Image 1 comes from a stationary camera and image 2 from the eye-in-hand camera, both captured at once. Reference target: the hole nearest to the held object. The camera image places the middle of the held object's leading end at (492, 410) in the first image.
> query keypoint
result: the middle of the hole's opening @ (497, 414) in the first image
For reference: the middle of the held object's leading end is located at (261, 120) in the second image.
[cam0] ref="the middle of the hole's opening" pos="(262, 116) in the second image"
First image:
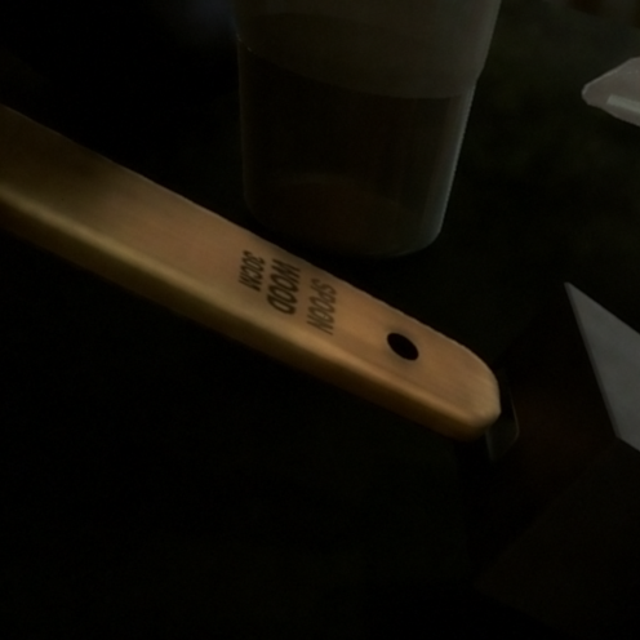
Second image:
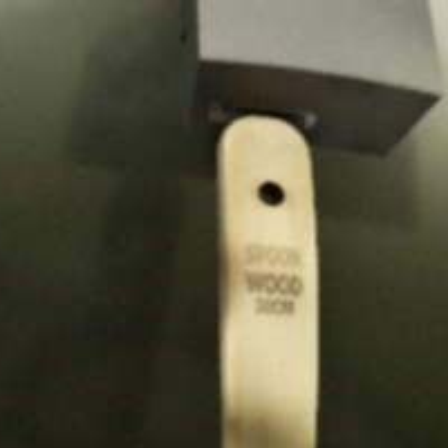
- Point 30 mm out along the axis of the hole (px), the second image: (266, 229)
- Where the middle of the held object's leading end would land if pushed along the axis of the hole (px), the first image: (497, 413)
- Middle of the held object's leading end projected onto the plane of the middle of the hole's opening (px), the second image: (261, 116)
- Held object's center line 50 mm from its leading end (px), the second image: (270, 322)

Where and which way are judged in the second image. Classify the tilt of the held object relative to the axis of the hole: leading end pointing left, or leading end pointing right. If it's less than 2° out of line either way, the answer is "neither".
neither

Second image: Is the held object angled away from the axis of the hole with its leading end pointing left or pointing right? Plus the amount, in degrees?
Left, 1°
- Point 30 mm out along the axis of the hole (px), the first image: (353, 326)

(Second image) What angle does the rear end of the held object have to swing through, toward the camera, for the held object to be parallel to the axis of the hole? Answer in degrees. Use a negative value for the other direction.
4

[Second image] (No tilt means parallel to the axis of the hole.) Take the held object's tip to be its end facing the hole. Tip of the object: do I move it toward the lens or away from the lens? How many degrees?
Away from the lens, 4°
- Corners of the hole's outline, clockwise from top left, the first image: (503, 368), (518, 434), (490, 464), (478, 396)
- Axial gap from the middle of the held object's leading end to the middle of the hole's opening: 1 mm

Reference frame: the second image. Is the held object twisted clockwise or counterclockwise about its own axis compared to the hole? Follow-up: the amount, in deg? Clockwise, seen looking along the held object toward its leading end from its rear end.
Clockwise, 8°

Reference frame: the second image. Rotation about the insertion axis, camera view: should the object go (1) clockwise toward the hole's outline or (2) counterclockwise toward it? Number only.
2

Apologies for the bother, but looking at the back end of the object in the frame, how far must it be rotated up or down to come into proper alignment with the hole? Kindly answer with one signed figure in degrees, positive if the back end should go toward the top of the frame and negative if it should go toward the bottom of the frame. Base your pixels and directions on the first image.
+4°

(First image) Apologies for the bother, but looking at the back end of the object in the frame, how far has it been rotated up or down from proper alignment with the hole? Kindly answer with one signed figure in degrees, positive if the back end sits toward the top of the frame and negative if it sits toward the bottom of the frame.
-4°

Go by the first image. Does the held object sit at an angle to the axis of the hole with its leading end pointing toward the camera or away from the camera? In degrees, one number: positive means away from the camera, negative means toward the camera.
0
